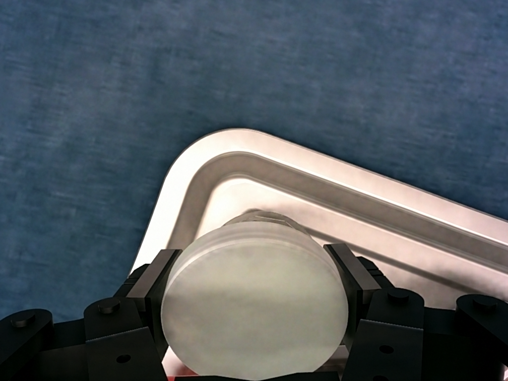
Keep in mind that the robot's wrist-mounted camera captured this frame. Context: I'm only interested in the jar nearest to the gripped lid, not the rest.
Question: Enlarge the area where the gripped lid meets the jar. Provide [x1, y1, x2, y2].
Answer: [140, 151, 370, 381]
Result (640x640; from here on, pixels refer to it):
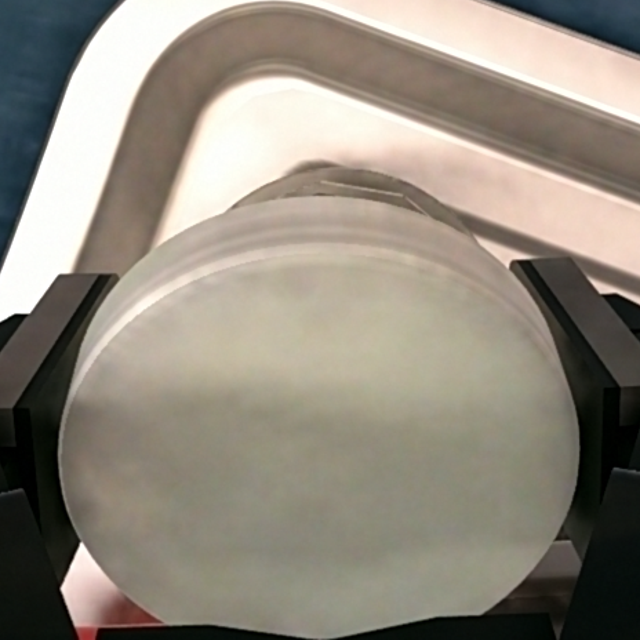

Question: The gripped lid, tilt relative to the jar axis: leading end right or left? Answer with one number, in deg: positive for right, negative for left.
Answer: -4

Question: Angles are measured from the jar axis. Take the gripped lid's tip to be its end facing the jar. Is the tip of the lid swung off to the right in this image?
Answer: No.

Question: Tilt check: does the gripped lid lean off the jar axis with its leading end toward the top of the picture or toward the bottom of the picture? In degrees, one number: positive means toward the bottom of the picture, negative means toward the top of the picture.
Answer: -26

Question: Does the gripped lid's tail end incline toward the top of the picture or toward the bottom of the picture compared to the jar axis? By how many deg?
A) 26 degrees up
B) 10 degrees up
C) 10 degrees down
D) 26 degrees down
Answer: D
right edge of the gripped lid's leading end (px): (560, 399)
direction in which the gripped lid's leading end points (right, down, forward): [-0.02, -0.41, 0.91]

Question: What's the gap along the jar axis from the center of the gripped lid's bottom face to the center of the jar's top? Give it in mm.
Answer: Unclear from nearly end-on: probably 29 to 47 mm. A side view would help.
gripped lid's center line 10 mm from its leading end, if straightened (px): (311, 429)
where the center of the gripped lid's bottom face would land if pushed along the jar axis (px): (335, 350)
